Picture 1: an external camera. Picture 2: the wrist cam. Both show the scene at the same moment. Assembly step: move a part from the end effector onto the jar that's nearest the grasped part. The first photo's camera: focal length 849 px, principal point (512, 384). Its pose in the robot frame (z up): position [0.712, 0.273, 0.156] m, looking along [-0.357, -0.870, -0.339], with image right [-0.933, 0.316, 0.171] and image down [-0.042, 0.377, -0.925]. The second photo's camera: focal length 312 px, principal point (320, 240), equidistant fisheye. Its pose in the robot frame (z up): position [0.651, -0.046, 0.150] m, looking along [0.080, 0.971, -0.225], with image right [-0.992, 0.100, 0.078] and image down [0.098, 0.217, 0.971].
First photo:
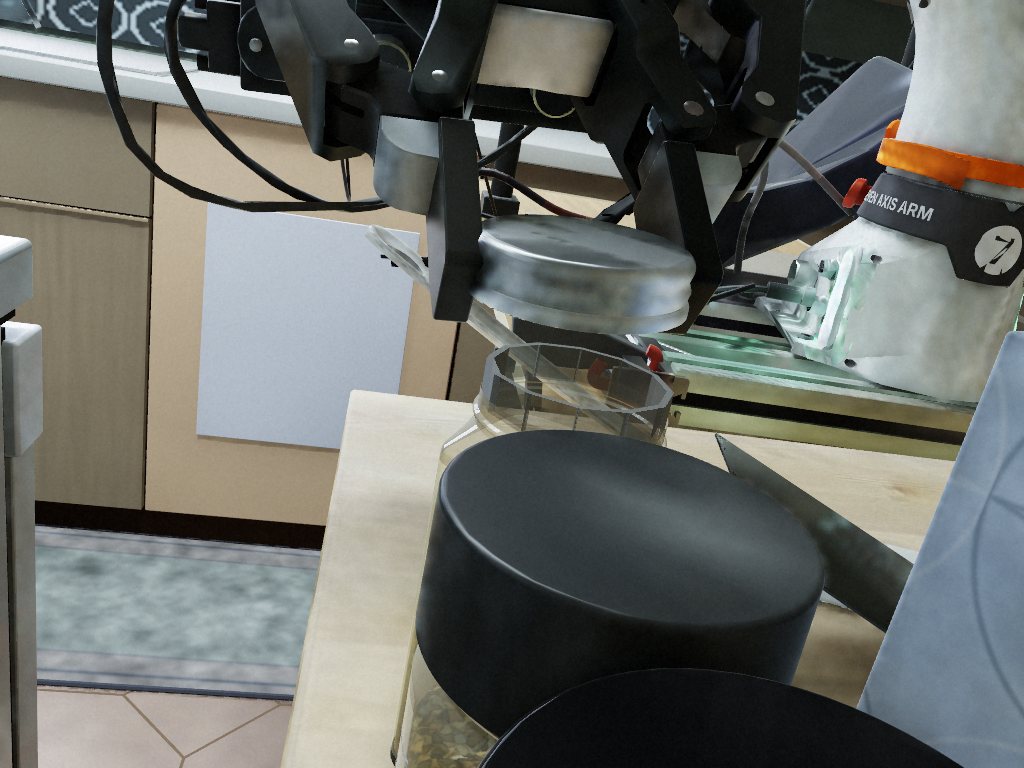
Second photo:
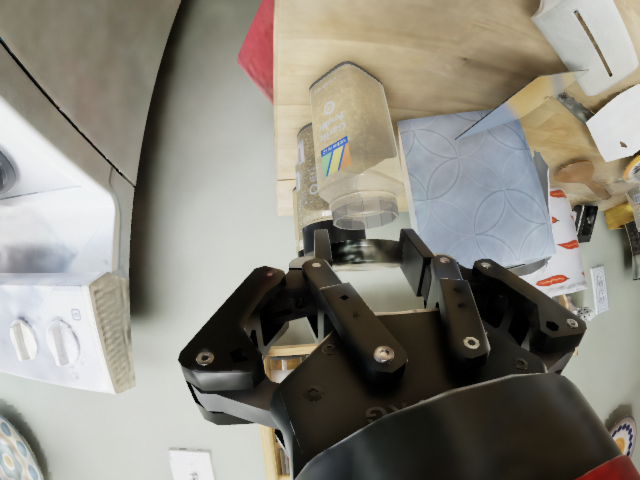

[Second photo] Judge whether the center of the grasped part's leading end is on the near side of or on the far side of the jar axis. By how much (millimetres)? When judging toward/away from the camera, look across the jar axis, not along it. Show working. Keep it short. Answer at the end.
The second photo: leading end at (363, 246), jar at (365, 220)
The first photo: leading end at (575, 296), jar at (579, 374)
Let g be the gap along the axis, d the offset away from the second photo's camera, and s the offset to the right in the second photo
s ≈ -3.0 mm
In the second photo it looks 14.1 mm out along the axis: 0.96 g + 0.27 d = 14.1
In the first photo it looks 14.9 mm out along the axis: 0.95 g - 0.27 d + 0.16 s = 14.9
Solving: g = 15.4 mm, d = -2.7 mm
Answer: Near side, 2.7 mm
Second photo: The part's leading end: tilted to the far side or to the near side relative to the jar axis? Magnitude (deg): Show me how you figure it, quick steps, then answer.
If it were straight, the part would be seen about 79° from end-on
It's seen about 80° from end-on
Its tail end leans 80 - 79 = 1° to the far side, so its leading end points to the near side
Answer: Near side, 1°
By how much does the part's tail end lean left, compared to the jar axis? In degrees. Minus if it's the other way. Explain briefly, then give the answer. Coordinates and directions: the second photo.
Leading end at (363, 246)
10 mm back along its center line: (364, 264)
If it were straight, that would be at (365, 264)
The difference has a component of 1.1 px left
At about 1.82 px/mm, that's 1.1 / 1.82 = 0.6 mm
Its tail end leans asin(0.6 / 10) = 3° that way, so its leading end points right
Answer: 3
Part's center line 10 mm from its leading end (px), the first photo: (583, 246)
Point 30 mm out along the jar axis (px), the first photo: (610, 228)
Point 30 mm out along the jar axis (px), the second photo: (371, 272)
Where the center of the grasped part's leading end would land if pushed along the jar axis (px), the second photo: (360, 220)
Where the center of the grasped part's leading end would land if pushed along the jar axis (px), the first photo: (560, 368)
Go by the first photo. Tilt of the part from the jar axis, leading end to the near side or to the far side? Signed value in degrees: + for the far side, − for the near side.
3
